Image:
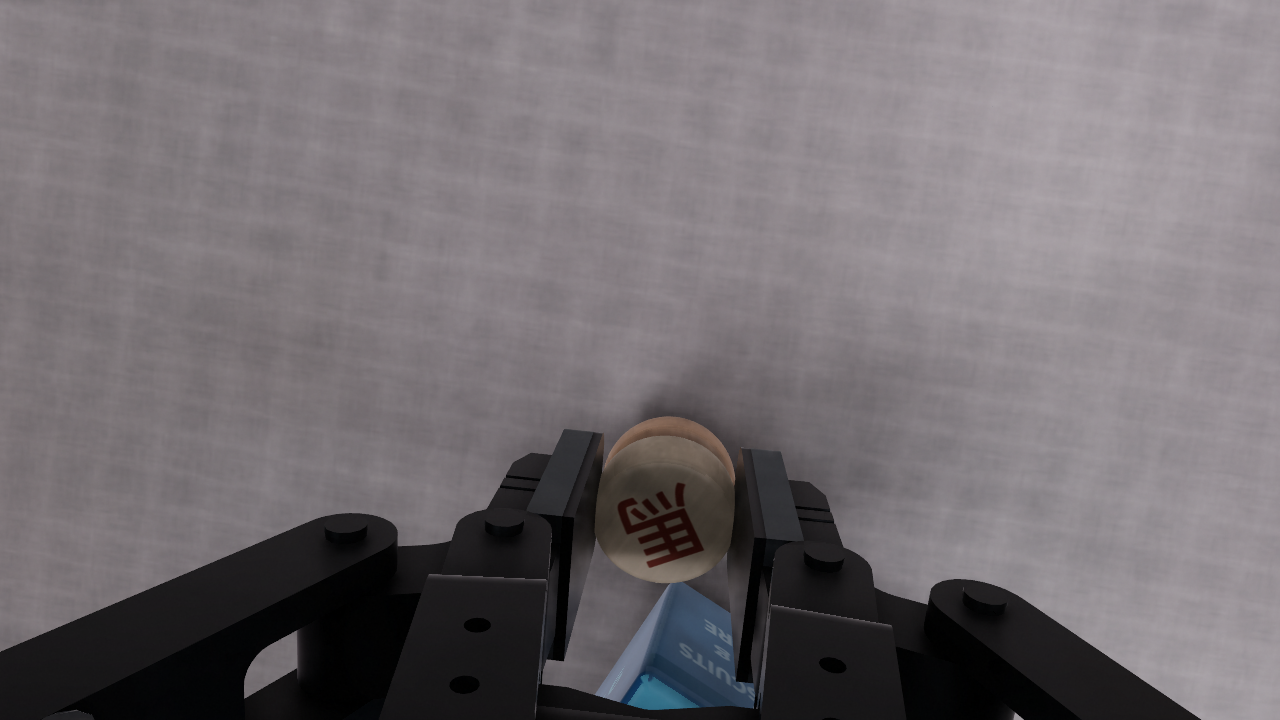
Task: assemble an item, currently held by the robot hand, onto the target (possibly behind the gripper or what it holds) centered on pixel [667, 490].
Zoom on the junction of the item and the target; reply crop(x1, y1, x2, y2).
crop(530, 410, 780, 660)
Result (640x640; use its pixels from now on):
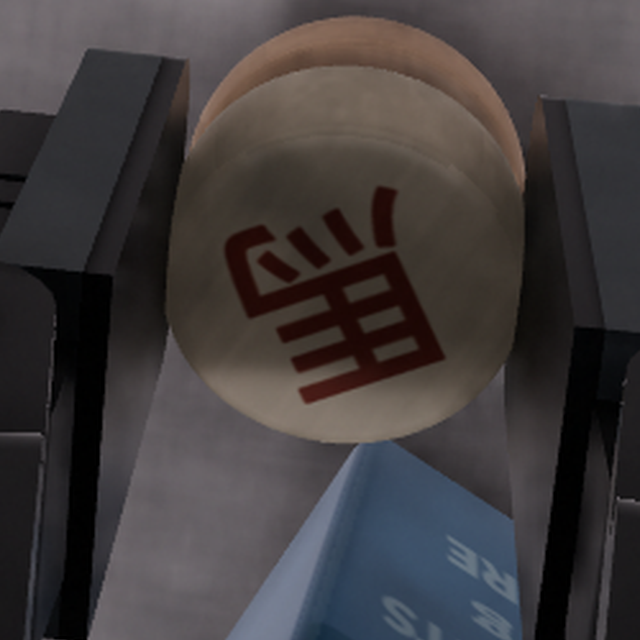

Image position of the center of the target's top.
[353, 205]

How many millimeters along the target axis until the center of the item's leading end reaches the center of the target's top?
Can't tell exactly from nearly end-on: about 0 to 7 mm. A look from the side would help.

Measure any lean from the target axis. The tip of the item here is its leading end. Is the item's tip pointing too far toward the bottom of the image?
No

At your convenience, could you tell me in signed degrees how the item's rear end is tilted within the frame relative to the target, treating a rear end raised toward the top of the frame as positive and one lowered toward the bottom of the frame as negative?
-14.7°

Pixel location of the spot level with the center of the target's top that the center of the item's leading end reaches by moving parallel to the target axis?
[351, 198]

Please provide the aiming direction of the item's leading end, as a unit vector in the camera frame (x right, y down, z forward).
[0.08, -0.36, 0.93]

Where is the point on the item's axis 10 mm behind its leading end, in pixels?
[341, 291]

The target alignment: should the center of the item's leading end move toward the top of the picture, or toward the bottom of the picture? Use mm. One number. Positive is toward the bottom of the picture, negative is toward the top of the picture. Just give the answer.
1

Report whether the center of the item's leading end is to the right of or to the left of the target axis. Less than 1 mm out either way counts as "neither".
neither

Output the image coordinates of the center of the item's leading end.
[349, 216]

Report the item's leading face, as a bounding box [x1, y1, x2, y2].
[176, 59, 524, 365]
